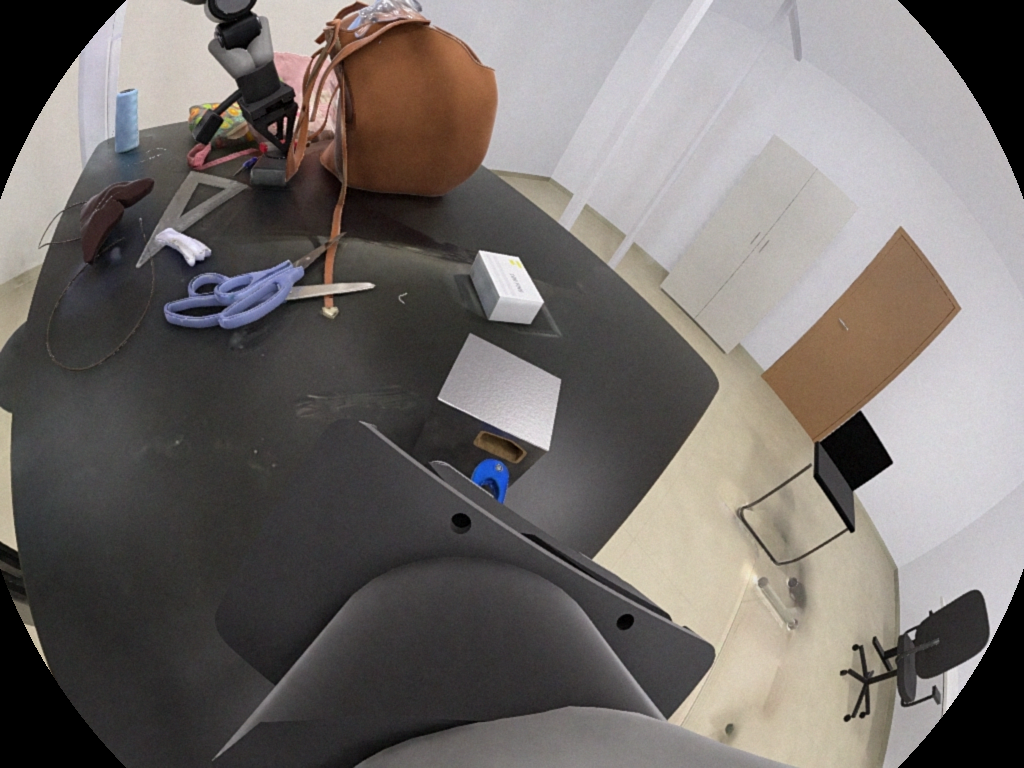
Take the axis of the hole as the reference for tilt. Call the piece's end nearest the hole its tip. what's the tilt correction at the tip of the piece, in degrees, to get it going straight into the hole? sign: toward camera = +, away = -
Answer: -4.5°
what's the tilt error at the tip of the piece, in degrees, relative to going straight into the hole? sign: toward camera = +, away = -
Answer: +4.5°
